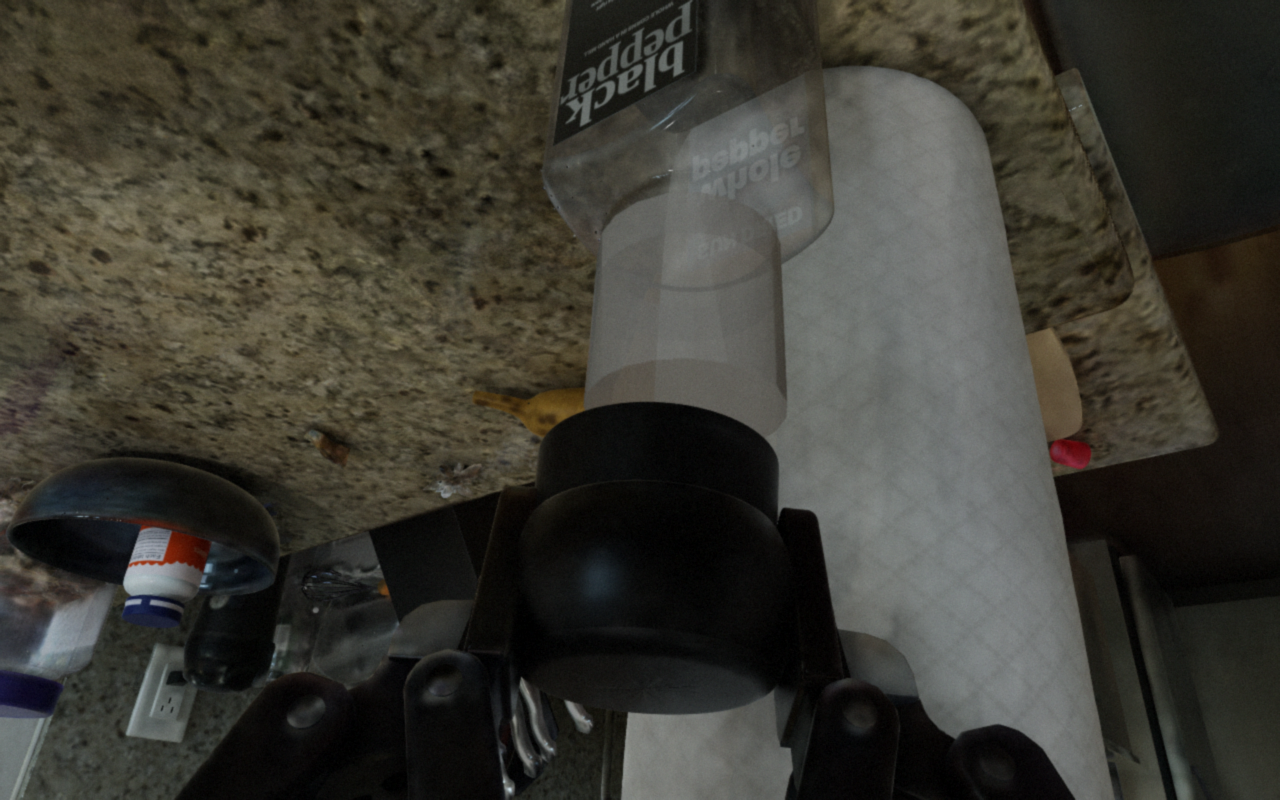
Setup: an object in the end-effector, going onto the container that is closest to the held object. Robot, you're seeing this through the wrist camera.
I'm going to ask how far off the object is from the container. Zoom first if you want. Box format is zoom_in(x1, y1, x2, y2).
zoom_in(390, 230, 960, 800)
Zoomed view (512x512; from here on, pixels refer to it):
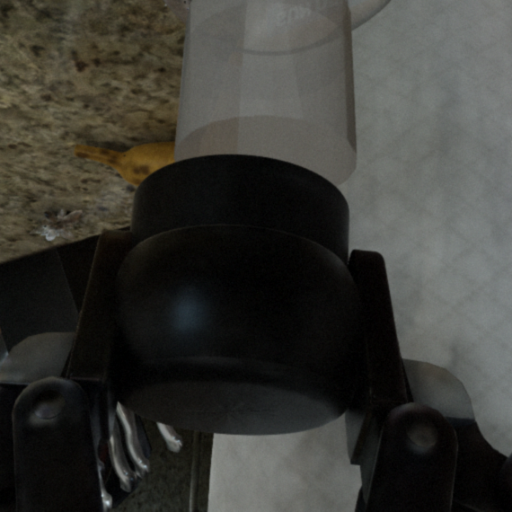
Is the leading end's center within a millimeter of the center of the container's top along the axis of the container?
No
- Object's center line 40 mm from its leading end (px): (228, 394)
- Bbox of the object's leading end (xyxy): [134, 153, 348, 258]
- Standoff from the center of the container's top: 12.5 mm
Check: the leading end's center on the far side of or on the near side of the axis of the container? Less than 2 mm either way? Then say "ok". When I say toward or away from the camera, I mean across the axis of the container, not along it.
ok
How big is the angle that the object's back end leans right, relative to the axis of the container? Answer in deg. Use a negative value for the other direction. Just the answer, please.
-1
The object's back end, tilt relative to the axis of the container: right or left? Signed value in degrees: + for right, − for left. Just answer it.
-1
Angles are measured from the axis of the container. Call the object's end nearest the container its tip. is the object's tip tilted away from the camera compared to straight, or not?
yes
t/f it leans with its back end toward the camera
true
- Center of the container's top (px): (264, 163)
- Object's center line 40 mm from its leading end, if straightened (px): (233, 398)
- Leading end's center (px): (240, 212)
